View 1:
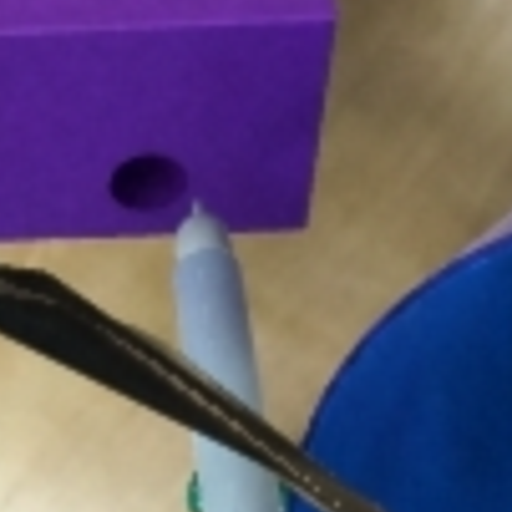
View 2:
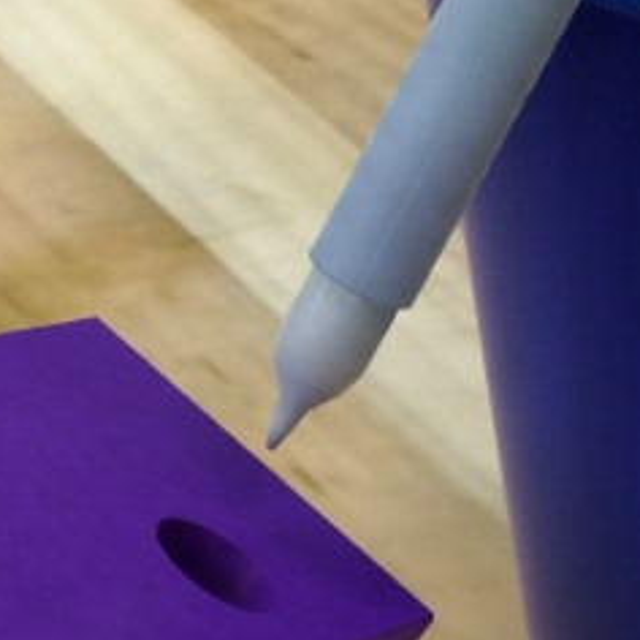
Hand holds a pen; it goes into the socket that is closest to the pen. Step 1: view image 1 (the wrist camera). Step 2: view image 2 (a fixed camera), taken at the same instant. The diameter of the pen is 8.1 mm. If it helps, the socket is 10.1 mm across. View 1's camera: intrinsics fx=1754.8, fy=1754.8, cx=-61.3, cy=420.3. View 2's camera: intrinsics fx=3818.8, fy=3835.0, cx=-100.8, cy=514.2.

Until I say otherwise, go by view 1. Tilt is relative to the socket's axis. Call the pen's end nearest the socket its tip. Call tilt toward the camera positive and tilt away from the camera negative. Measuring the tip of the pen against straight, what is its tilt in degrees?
-7°

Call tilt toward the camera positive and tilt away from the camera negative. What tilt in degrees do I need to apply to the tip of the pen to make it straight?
+7°

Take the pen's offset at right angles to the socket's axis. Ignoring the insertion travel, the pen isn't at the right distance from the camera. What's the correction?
Move it farther from the camera.

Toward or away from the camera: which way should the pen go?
Away from the camera

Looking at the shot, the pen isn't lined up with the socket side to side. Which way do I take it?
Left

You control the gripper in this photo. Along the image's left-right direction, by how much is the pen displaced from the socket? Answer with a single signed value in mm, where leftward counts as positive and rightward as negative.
-5.8 mm

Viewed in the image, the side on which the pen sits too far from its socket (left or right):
Right
